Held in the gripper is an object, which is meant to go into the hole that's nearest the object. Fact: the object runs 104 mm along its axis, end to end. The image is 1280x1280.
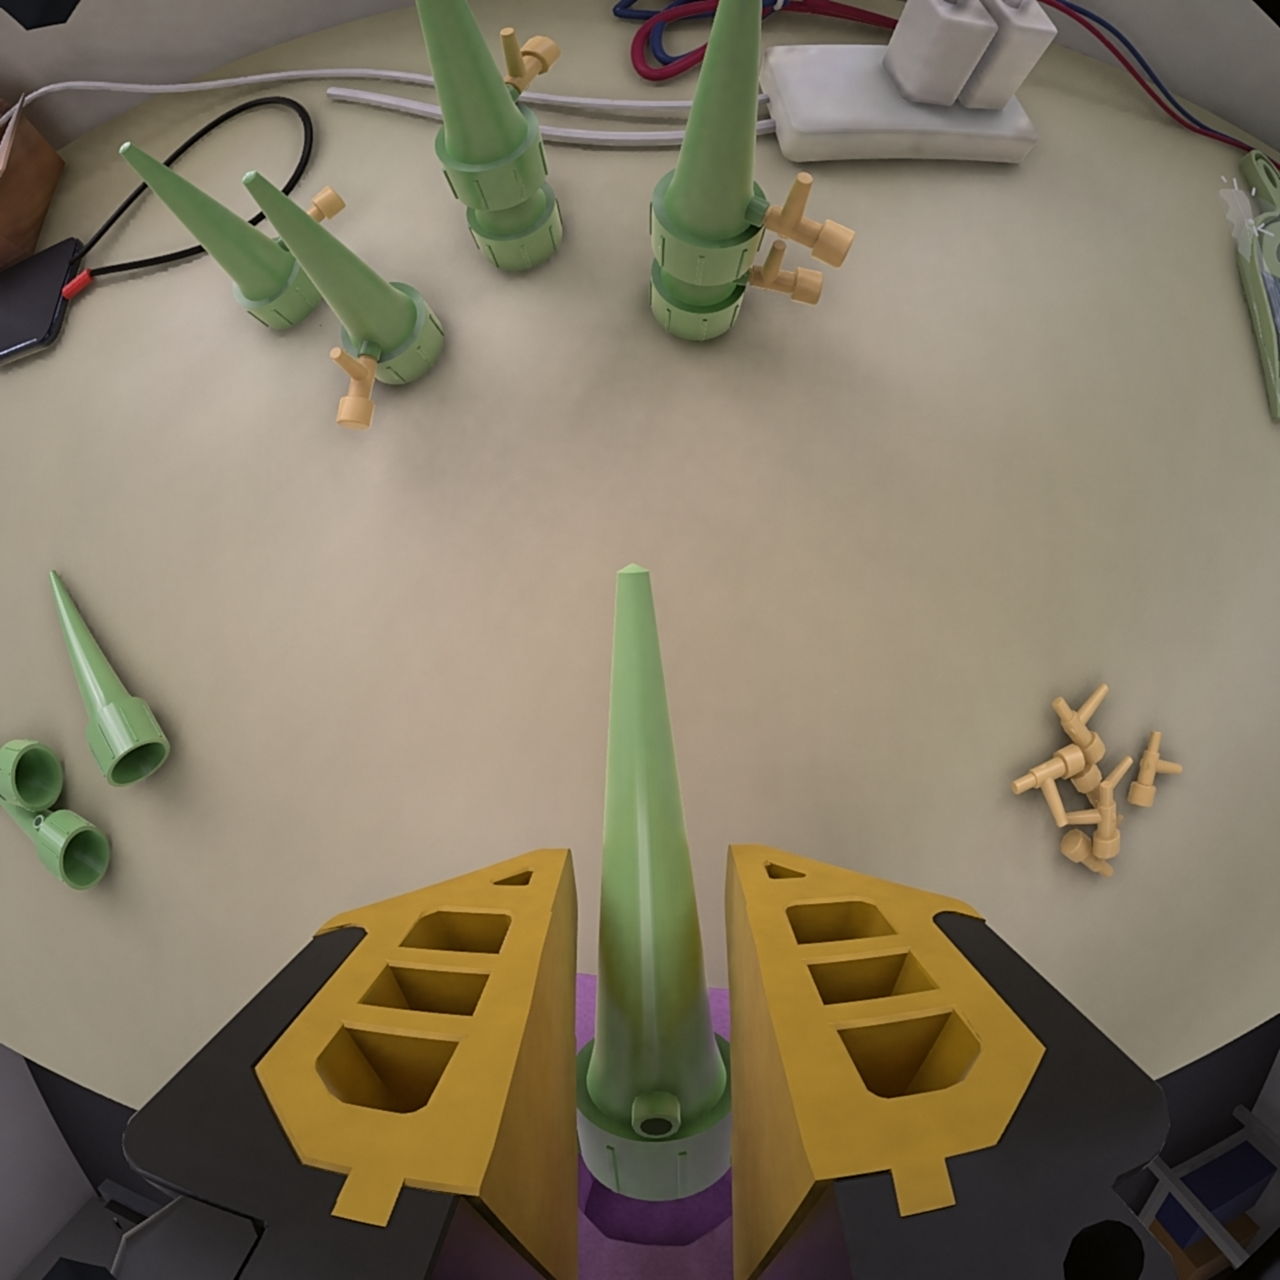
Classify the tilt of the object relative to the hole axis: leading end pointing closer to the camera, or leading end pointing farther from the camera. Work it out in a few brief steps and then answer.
Leading end at (659, 1138)
50 mm back along its center line: (651, 944)
If it were straight, that would be at (649, 978)
The difference has a component of 36.4 px farther from the camera
At about 5.07 px/mm, that's 36.4 / 5.07 = 7.2 mm
Its tail end leans asin(7.2 / 50) = 8° that way, so its leading end points closer to the camera
=> closer

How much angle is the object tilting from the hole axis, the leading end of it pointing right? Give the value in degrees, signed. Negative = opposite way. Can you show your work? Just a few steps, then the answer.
Leading end at (659, 1138)
50 mm back along its center line: (651, 944)
If it were straight, that would be at (649, 978)
The difference has a component of 3.9 px right
At about 7.16 px/mm, that's 3.9 / 7.16 = 0.5 mm
Its tail end leans asin(0.5 / 50) = 1° that way, so its leading end points left
=> -1

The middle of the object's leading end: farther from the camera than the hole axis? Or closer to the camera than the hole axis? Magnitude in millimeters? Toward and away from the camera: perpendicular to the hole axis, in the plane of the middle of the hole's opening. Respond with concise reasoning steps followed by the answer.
Leading end at (659, 1138), hole at (658, 1167)
Gap along the axis ≈ 8.6 mm
Pushed straight in, it lands at (660, 1155)
Its miss has a component of 11.2 px farther from the camera
Scale that way ≈ 4.19 px/mm
Offset = 11.2 / 4.19 = 2.7 mm
=> 2.7 mm farther
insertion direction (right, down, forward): [0.05, 0.94, 0.33]
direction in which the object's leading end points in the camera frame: [0.04, 0.98, 0.19]
